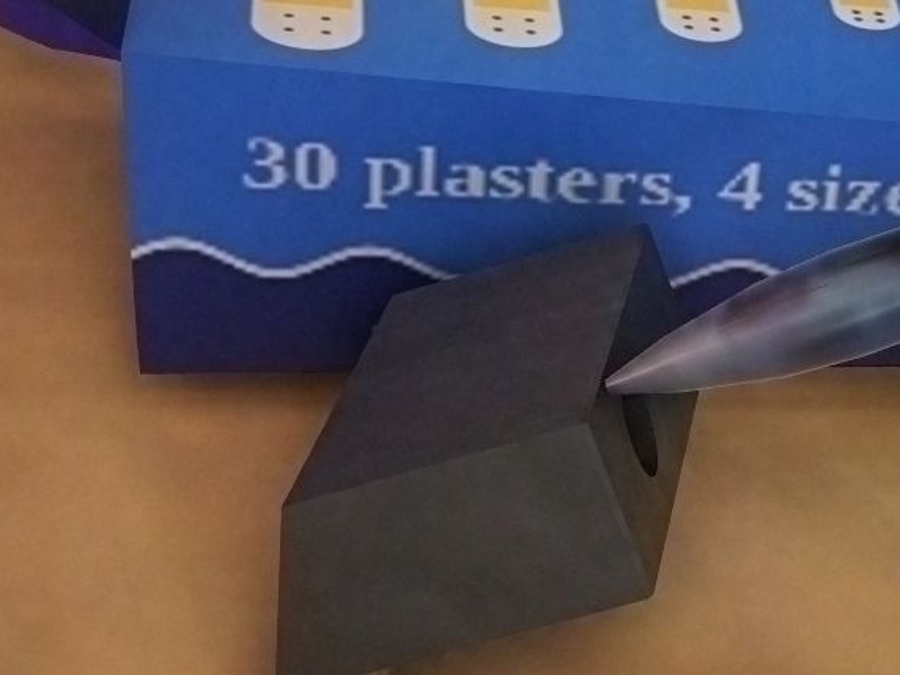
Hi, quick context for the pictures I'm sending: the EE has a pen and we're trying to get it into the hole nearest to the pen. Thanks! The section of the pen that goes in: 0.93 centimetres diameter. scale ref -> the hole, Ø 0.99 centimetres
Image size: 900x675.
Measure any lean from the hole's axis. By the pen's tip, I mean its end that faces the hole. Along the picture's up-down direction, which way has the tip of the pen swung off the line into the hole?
Downward
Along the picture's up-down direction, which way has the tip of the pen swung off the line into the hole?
Downward
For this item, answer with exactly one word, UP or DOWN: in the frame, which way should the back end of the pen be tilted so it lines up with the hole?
DOWN
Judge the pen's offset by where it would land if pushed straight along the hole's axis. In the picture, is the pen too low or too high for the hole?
It's too high in the picture.
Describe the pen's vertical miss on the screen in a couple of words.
Too far up
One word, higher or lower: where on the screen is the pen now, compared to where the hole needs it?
higher
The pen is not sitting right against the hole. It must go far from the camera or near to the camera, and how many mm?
Far from the camera, by 10 mm.
